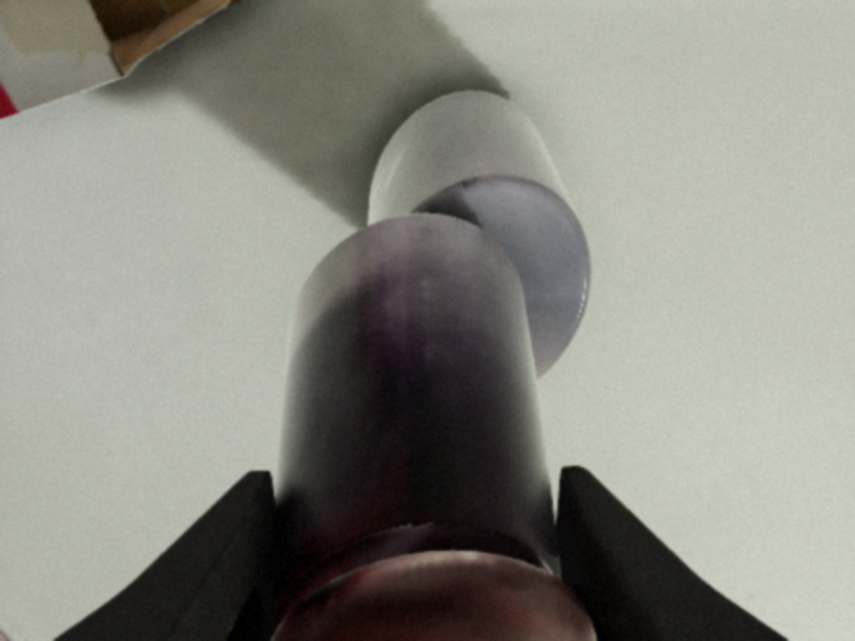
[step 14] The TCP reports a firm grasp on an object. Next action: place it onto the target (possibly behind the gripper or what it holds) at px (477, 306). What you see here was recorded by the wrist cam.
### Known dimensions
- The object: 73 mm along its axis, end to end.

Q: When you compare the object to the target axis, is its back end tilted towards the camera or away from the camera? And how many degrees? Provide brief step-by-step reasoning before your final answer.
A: If it were straight, the object would be seen about 33° from end-on
It's seen about 38° from end-on
Its back end leans 38 - 33 = 5° away from the camera, so its leading end points towards the camera
Answer: Away, 5 degrees
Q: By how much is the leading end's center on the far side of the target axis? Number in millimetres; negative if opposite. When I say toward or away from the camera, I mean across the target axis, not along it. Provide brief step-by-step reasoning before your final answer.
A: Leading end at [405, 335], target at [477, 306]
Gap along the axis ≈ 4.1 mm
Pushed straight on, it lands at [404, 323]
Its miss has a component of 8.2 px away from the camera
Scale that way ≈ 4.81 px/mm
Offset = 8.2 / 4.81 = 1.7 mm
Answer: 1.7
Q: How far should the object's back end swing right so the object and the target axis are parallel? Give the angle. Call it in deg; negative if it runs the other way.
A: 1
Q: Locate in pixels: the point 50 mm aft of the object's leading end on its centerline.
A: [412, 577]
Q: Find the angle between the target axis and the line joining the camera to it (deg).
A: 32 degrees
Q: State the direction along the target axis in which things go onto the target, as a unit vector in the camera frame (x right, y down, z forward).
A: [-0.04, -0.53, 0.85]
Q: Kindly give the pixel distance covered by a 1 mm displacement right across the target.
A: 5.7
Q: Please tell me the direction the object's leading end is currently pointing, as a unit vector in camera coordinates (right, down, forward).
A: [-0.04, -0.60, 0.80]
